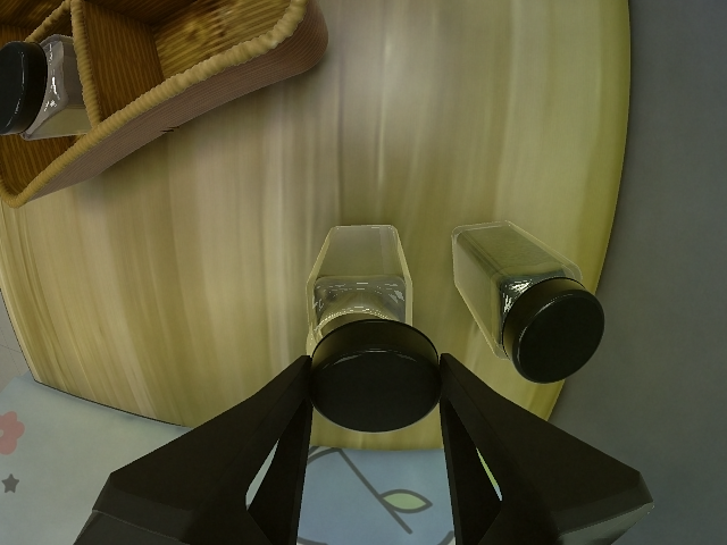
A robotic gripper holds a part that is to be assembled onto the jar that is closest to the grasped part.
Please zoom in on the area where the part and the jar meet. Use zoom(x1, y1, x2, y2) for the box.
zoom(270, 220, 490, 440)
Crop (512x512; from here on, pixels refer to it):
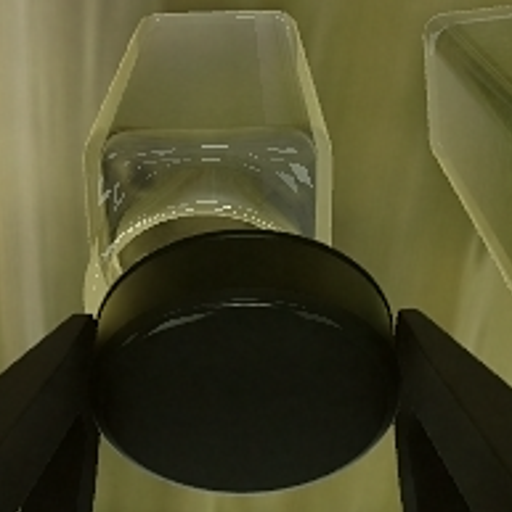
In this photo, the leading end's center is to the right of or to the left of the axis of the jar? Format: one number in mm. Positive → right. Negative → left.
5.7
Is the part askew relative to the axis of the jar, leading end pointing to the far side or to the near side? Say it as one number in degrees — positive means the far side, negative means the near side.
-8
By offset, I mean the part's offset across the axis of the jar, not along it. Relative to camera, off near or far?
Far
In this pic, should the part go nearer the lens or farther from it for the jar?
Nearer
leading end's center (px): [244, 343]
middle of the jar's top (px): [206, 308]
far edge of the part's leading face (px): [240, 434]
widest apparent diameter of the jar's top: 249 px
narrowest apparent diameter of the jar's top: 201 px
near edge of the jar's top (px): [206, 197]
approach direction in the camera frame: [0.02, -0.37, 0.93]
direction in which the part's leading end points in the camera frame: [0.01, -0.50, 0.87]
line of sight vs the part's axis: 46°
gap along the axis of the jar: 6.1 mm
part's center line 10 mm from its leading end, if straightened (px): [244, 387]
